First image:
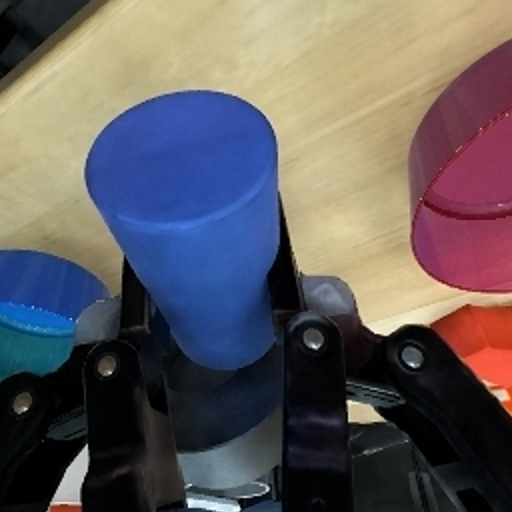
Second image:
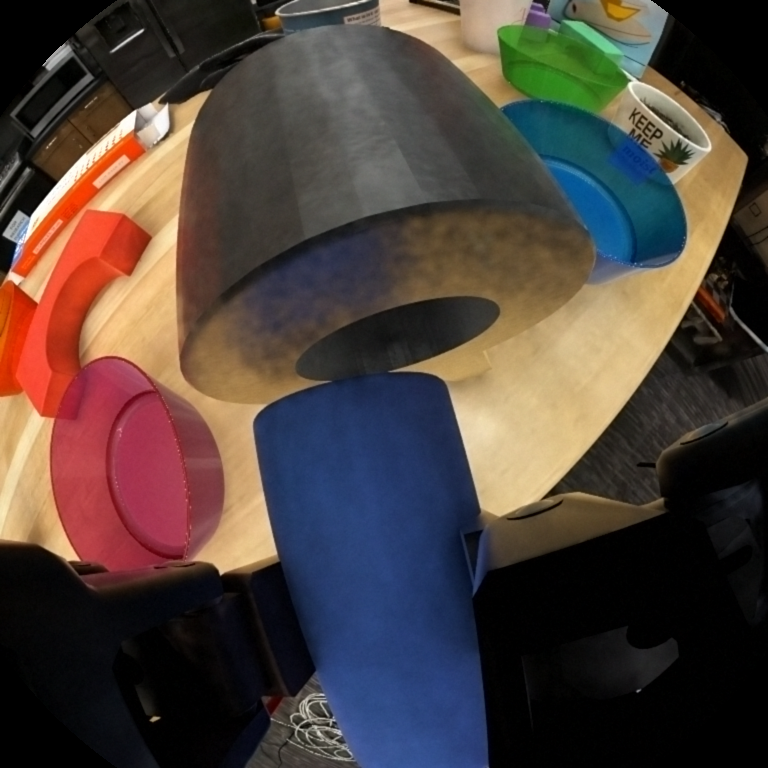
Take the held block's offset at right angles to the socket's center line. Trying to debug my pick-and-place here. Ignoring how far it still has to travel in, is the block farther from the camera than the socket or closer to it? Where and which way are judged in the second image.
Farther

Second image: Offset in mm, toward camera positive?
-4 mm

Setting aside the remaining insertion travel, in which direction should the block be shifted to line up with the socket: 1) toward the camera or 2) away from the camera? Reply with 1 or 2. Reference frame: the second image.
1

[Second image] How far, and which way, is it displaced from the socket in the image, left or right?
12 mm left

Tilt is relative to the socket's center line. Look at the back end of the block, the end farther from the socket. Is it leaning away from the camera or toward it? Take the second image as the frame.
Toward it

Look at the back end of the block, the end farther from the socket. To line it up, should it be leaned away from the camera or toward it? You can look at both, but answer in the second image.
Away

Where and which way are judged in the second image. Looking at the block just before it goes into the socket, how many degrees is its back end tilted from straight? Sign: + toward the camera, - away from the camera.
+7°

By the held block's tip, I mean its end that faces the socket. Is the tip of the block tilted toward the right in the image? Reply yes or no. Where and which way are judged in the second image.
yes

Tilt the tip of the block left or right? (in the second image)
Left
